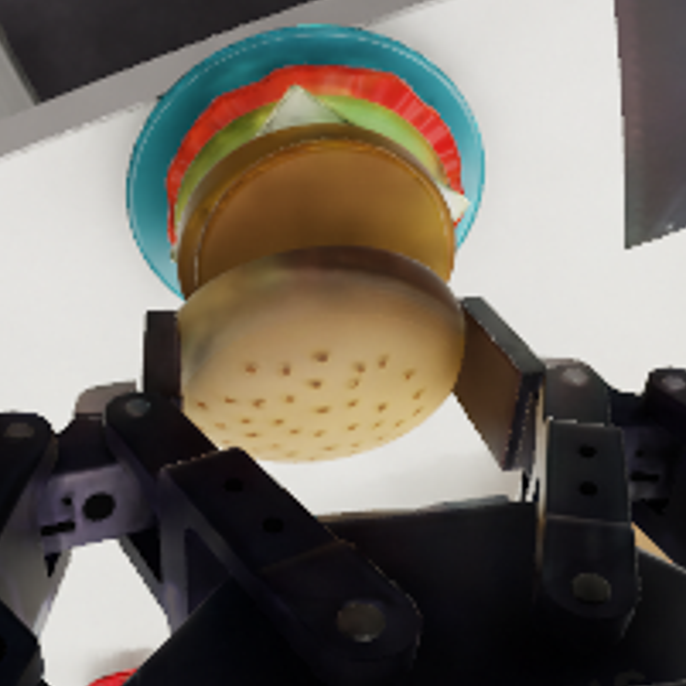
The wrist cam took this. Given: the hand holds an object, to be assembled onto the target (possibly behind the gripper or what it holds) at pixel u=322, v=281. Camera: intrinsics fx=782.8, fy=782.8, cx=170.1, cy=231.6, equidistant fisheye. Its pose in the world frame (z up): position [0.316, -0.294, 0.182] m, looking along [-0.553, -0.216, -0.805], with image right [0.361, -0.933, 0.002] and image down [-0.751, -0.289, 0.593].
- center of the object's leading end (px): [312, 343]
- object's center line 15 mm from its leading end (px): [320, 400]
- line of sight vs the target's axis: 41°
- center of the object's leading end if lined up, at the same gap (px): [330, 316]
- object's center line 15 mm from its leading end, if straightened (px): [321, 392]
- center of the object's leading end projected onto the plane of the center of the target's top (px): [305, 308]
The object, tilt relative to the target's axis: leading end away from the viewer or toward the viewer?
toward
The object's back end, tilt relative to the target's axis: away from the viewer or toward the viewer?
away
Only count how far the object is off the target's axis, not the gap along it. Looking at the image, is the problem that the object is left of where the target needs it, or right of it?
It's left of it.
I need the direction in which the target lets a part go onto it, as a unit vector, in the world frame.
[0.00, 0.00, -1.00]
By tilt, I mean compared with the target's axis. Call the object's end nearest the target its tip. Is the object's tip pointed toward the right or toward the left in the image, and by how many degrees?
Toward the right, 2°
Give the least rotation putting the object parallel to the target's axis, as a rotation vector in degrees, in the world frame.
[-4, 9, 0]
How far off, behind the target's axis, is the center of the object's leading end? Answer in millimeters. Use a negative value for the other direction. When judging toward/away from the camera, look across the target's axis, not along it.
7.0
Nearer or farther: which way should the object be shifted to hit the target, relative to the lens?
Nearer
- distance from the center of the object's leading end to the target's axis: 8.7 mm
